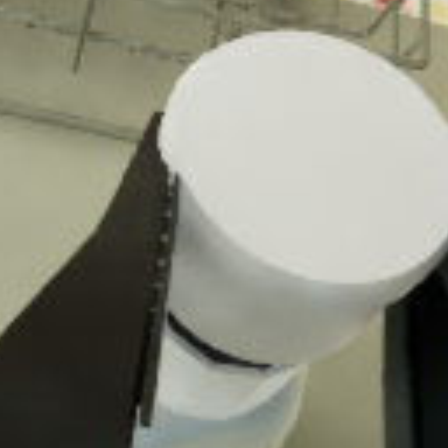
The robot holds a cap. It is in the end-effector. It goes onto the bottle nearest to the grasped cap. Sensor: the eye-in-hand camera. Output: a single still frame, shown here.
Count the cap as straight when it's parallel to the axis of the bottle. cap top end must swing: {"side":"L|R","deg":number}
{"side":"R","deg":3}

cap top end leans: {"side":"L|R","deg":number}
{"side":"L","deg":3}

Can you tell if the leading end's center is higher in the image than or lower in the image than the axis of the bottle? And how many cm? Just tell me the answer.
higher, 0.2 cm

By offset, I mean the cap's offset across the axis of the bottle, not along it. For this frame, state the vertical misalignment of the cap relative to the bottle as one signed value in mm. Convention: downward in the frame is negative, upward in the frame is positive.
+2 mm
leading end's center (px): (266, 244)
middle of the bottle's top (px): (244, 274)
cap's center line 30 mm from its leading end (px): (320, 147)
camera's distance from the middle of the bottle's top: 14.0 cm
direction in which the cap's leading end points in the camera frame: [-0.25, 0.56, 0.79]
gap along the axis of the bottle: 0.8 cm
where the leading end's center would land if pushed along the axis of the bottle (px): (252, 263)
